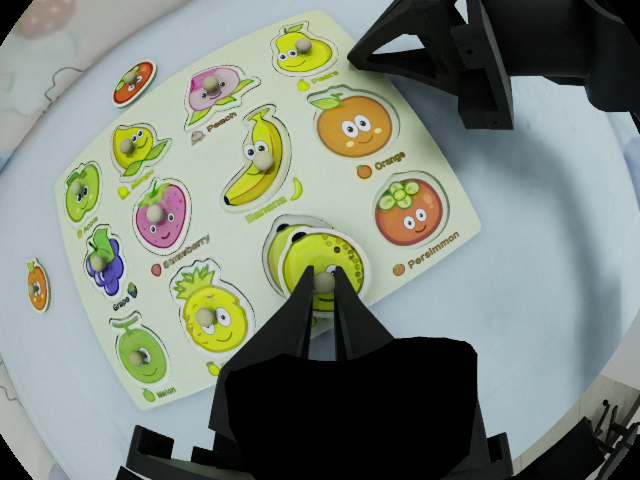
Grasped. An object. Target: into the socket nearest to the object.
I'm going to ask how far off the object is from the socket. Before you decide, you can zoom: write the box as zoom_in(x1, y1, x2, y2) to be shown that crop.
zoom_in(210, 140, 440, 370)
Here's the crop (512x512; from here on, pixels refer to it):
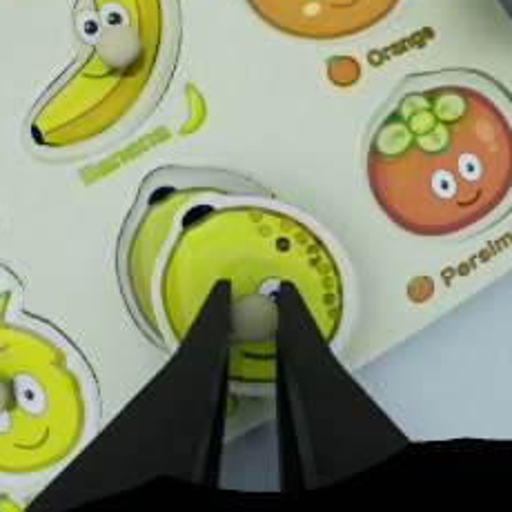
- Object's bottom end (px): (255, 298)
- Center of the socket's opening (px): (211, 267)
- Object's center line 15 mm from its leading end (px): (255, 322)
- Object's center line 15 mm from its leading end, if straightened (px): (257, 304)
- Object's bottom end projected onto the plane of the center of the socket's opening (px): (254, 295)

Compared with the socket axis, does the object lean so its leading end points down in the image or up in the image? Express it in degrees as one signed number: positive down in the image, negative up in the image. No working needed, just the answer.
-16

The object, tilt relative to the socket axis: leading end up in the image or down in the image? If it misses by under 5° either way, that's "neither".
Up

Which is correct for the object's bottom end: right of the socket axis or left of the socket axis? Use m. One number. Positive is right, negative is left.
0.011

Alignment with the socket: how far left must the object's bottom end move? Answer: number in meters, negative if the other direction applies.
0.011

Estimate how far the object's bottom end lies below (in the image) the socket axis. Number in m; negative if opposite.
0.007

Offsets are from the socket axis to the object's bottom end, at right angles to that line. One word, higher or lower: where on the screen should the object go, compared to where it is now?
higher
